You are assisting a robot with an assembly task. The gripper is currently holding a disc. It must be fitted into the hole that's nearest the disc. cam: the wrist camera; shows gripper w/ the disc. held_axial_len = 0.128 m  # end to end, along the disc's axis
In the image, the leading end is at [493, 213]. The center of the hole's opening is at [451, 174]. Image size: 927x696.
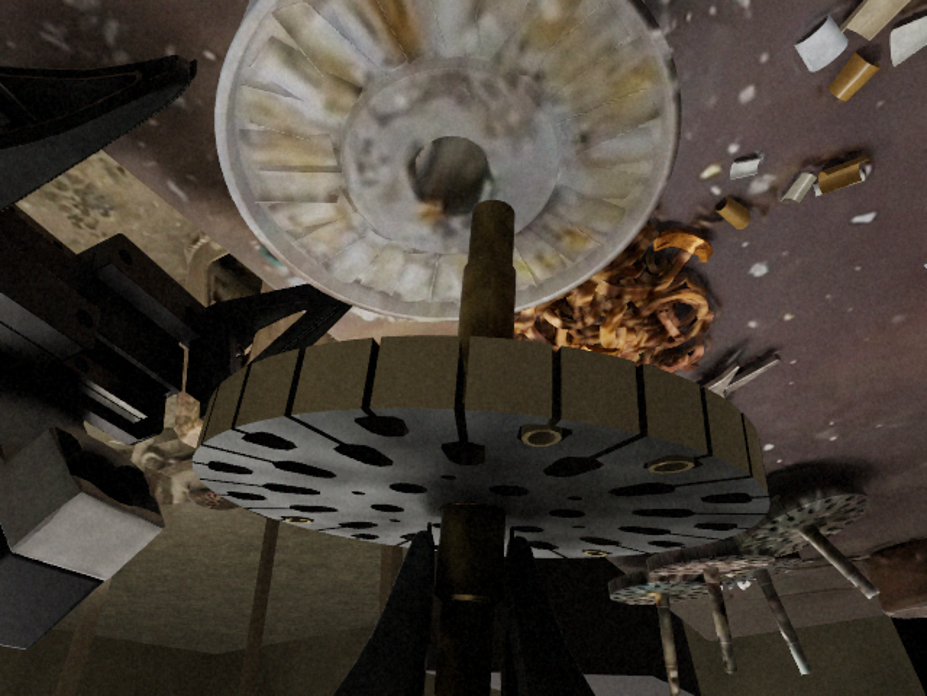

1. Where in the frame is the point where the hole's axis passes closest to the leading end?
[452, 187]
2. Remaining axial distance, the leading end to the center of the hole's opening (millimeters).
6.0 mm
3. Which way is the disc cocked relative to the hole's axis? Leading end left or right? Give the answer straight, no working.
right
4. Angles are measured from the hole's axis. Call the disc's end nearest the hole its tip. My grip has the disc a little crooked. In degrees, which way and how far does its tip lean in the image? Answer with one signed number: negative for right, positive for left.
-8°
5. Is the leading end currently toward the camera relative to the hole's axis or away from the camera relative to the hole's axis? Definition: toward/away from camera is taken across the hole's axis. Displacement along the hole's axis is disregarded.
away
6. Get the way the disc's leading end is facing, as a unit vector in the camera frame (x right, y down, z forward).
[0.07, -0.88, 0.47]
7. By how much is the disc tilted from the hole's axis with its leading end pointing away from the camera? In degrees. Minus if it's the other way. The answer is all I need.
-9
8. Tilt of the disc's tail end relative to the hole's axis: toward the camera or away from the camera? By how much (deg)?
away, 9°
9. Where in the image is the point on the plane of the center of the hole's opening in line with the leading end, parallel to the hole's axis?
[492, 201]
